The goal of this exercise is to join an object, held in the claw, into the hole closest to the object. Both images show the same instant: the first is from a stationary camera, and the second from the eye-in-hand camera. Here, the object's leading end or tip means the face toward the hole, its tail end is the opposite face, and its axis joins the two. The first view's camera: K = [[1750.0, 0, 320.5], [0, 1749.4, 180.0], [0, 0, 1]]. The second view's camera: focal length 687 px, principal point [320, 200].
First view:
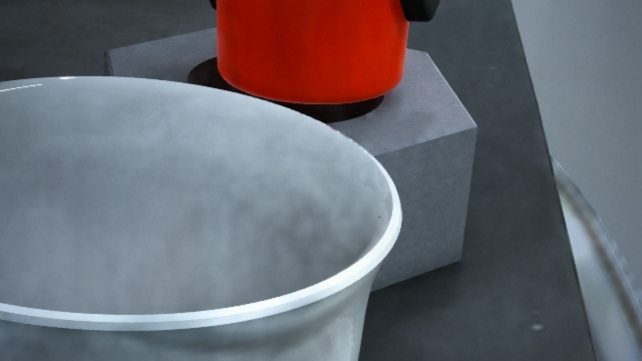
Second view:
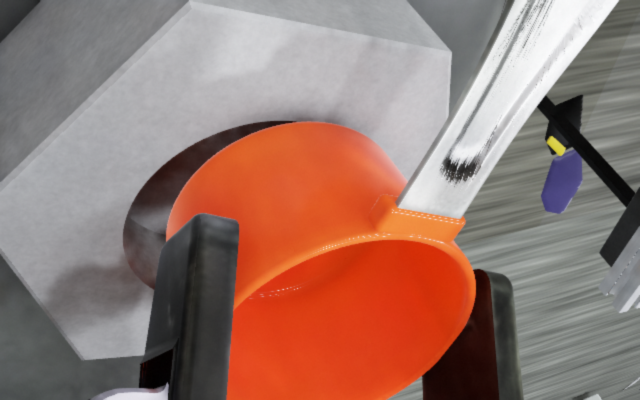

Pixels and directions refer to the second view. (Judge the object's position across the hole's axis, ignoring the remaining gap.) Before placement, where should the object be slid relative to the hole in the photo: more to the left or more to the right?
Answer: It should be slid more to the left.
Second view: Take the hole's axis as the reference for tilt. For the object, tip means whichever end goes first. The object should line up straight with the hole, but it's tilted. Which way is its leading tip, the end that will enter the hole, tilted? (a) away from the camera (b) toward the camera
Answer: a
